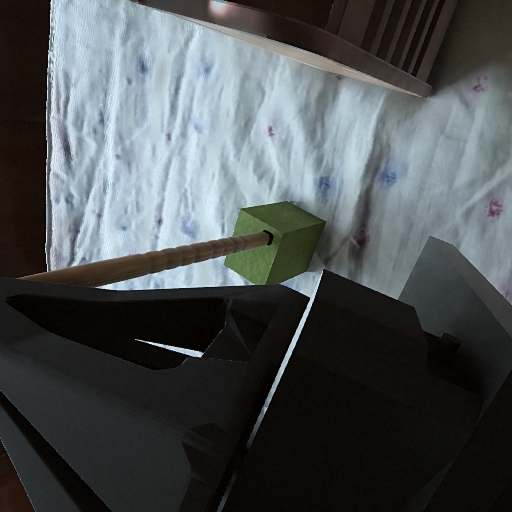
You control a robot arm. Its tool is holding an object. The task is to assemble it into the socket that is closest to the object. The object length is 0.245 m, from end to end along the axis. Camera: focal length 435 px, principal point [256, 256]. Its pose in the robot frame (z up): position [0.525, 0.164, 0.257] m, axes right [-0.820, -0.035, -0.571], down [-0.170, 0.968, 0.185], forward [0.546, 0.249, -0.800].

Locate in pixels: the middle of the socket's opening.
[267, 237]

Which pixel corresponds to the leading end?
[263, 238]

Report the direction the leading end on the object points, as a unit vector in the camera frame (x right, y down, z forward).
[0.46, -0.13, 0.88]

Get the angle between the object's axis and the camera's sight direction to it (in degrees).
27

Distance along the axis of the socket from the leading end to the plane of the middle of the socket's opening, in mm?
3 mm

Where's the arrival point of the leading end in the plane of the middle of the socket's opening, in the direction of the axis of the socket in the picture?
[266, 237]

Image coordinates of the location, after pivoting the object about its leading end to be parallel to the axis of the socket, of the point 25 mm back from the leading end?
[235, 246]

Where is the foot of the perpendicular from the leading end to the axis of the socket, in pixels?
[263, 238]

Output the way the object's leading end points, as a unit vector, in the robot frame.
[0.12, 0.07, -0.99]

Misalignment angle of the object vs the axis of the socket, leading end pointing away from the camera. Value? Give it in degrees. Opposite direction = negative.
8

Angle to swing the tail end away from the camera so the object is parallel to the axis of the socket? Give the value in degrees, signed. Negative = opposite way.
8

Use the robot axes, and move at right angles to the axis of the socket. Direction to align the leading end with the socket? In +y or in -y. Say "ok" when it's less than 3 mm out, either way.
ok

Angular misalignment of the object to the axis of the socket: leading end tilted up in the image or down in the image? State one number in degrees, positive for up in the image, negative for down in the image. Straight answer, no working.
-1
